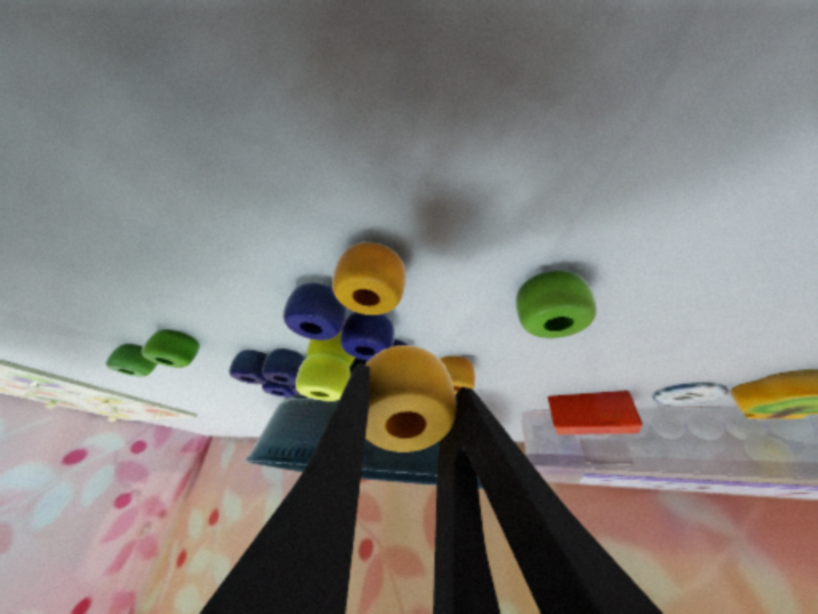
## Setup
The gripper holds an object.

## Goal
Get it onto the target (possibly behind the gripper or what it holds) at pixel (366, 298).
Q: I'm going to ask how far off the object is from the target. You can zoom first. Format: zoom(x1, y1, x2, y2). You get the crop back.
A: zoom(310, 220, 560, 470)
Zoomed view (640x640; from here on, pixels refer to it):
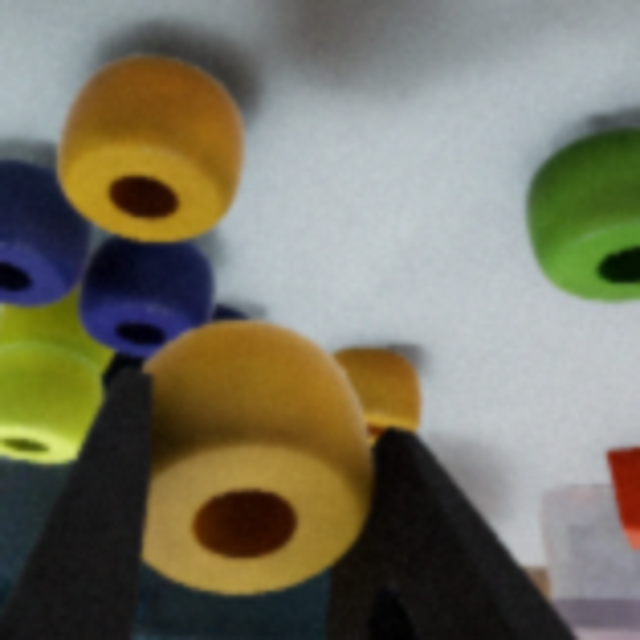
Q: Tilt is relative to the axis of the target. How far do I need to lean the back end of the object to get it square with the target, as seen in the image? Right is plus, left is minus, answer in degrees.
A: -3°
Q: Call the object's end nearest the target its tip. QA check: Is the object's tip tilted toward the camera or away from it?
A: The tip is tilted 26° away from the camera.
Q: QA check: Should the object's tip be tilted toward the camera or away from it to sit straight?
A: The tip should be tilted 26° toward the camera.
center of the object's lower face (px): (240, 395)
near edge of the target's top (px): (145, 143)
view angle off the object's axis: 44°
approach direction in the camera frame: [0.08, -0.81, 0.58]
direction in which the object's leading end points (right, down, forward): [-0.05, -0.49, 0.87]
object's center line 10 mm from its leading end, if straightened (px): (231, 477)
